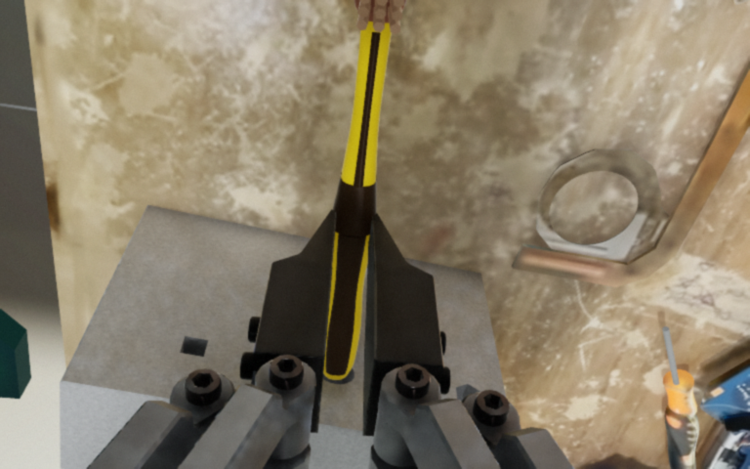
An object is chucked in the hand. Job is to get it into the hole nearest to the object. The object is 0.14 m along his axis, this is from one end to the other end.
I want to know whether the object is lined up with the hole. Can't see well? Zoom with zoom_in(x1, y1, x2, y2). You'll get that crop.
zoom_in(240, 290, 390, 440)
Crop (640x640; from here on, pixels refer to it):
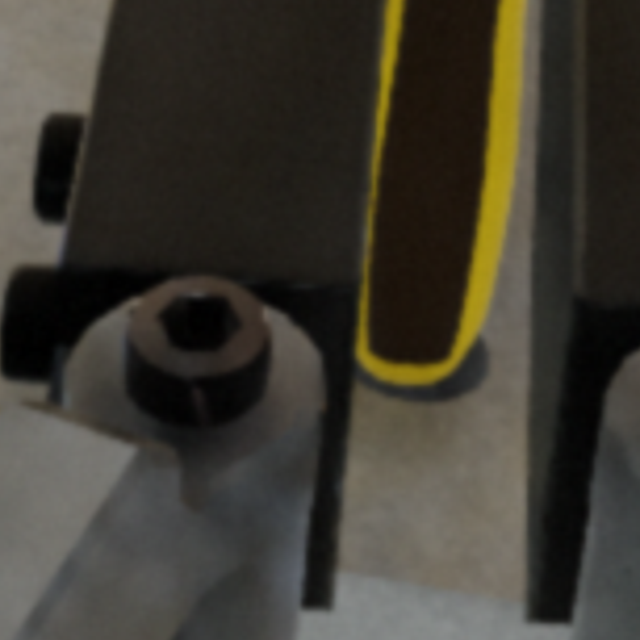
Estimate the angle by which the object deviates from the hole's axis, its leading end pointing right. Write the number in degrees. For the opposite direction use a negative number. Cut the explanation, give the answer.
6
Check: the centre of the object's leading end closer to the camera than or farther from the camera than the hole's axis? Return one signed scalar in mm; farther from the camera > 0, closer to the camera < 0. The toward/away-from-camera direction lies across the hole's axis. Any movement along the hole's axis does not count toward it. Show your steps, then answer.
Leading end at (405, 370), hole at (409, 348)
Gap along the axis ≈ 1.3 mm
Pushed straight in, it lands at (401, 382)
Its miss has a component of 34.2 px closer to the camera
Scale that way ≈ 9.87 px/mm
Offset = 34.2 / 9.87 = 3.5 mm
Answer: -3.5
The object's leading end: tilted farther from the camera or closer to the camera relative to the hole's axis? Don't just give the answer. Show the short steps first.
If it were straight, the object would be seen about 44° from end-on
It's seen about 36° from end-on
Its rear end leans 44 - 36 = 8° closer to the camera, so its leading end points farther from the camera
Answer: farther
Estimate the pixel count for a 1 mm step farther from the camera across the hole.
9.7
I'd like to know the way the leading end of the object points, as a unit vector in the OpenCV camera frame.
[-0.11, 0.73, 0.68]
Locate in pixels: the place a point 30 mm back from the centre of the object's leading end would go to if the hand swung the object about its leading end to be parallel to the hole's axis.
(500, 69)
